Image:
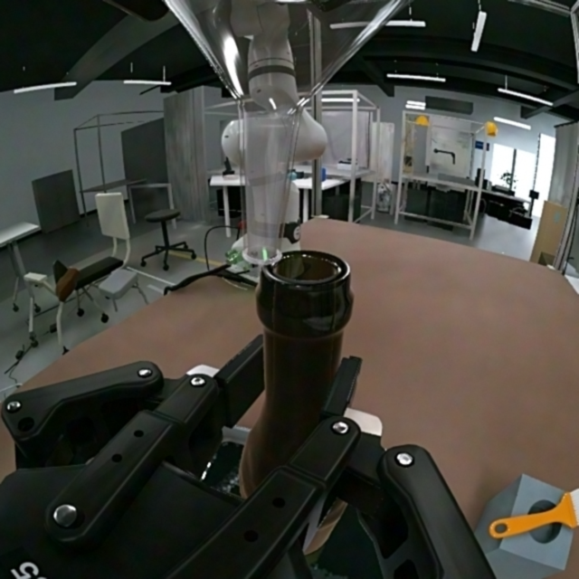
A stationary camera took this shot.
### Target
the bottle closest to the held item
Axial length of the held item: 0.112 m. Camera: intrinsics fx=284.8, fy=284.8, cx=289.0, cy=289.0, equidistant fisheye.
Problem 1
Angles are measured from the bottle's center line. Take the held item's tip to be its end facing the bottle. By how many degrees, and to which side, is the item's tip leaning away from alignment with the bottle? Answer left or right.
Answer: 5 degrees, left

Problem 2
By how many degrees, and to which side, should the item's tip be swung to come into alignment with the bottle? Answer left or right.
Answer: 5 degrees, right

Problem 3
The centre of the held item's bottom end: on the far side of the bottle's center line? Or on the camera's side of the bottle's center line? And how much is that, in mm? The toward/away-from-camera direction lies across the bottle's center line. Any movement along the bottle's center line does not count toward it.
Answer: Camera's side, 0.6 mm

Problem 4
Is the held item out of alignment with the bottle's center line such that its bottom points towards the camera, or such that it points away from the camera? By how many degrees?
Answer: Away, 3°

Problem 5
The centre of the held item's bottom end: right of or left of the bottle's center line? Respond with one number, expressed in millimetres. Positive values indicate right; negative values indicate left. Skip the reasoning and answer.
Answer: -13.7

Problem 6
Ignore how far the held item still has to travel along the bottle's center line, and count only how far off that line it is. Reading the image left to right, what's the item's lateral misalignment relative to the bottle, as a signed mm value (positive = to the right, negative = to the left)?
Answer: -13.7 mm
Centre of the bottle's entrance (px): [305, 266]
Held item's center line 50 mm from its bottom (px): [271, 88]
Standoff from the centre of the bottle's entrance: 3.6 mm
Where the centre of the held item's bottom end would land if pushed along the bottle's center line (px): [262, 267]
